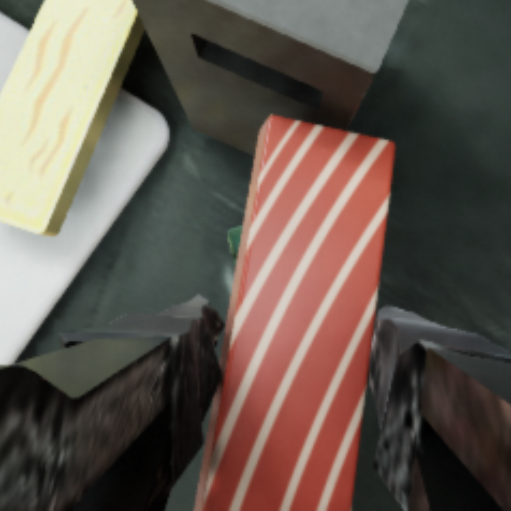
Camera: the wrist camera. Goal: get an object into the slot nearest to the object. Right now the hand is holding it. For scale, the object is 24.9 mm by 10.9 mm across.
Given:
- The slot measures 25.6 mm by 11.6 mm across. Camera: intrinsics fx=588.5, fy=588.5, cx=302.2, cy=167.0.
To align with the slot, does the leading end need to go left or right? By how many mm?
left, 16.7 mm
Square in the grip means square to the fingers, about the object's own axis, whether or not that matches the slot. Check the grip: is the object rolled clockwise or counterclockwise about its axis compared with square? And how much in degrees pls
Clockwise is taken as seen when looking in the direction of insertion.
clockwise, 12 deg
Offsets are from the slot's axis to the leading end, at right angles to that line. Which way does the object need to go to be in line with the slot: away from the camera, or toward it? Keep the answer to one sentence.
It needs to go toward the camera.
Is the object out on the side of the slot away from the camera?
Yes
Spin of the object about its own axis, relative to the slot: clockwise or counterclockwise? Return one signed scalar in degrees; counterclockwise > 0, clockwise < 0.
-10
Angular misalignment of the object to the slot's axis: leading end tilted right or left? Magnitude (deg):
left, 15 deg
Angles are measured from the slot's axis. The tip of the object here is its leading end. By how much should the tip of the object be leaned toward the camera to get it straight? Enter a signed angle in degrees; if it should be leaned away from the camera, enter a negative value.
3°
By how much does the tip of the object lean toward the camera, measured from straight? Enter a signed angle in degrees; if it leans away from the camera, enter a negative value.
-3°
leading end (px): [327, 133]
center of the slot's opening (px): [257, 73]
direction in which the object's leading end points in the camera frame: [0.15, -0.96, 0.22]
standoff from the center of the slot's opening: 3.5 mm
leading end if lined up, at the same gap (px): [249, 89]
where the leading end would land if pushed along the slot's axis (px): [334, 117]
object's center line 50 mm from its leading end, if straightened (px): [215, 384]
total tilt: 15 deg
